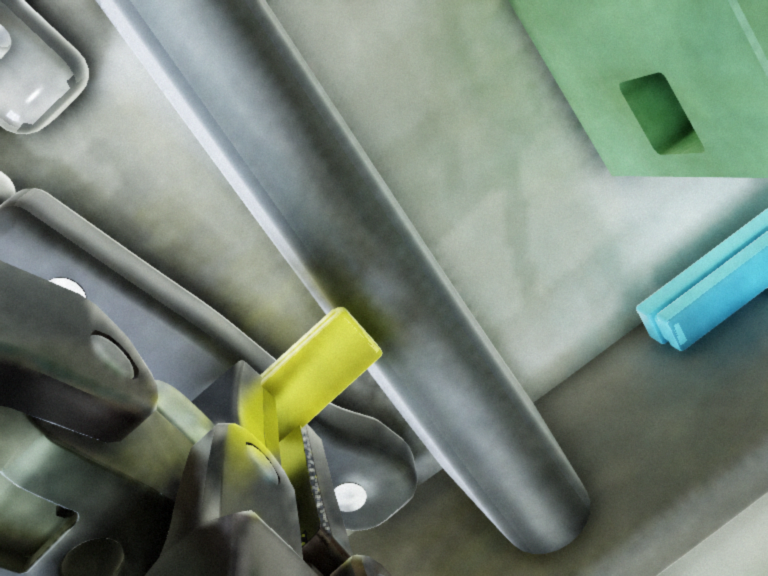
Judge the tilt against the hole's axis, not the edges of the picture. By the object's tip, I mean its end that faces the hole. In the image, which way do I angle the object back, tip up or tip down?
Tip down

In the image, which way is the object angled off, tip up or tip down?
Tip up
